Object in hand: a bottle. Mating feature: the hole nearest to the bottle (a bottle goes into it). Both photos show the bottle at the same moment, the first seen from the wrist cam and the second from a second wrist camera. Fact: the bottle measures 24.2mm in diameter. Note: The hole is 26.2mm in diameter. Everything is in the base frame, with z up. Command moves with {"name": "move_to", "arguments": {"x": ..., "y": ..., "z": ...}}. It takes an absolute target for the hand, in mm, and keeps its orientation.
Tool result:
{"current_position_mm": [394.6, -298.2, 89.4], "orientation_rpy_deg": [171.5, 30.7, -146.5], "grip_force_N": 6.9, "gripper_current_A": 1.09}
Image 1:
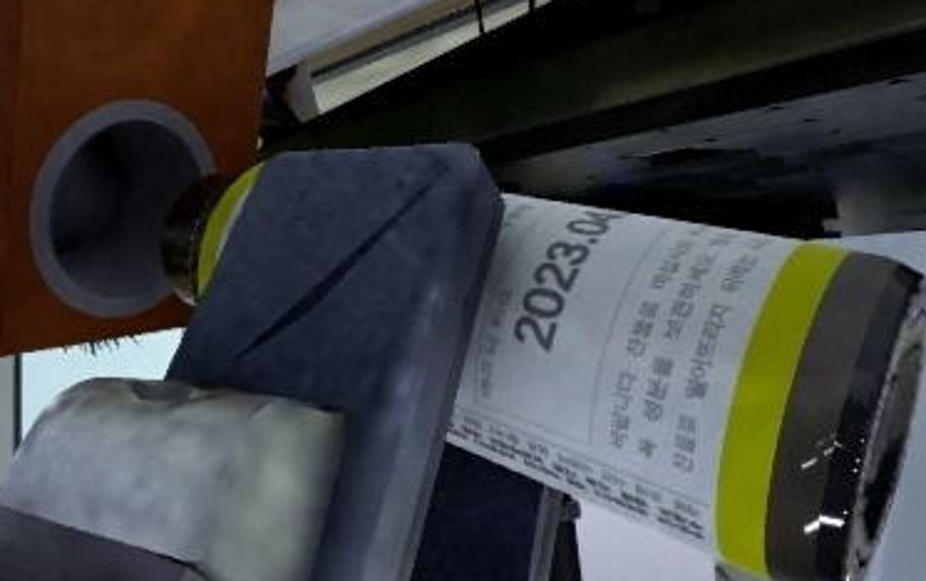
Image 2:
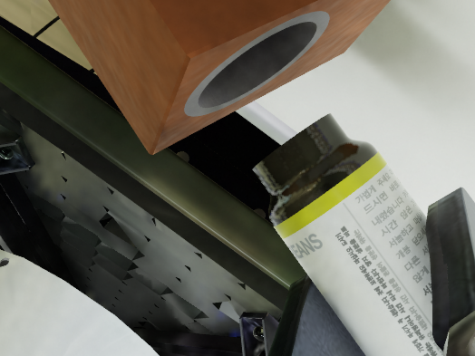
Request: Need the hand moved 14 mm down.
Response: {"name": "move_to", "arguments": {"x": 394.6, "y": -298.2, "z": 75.4}}
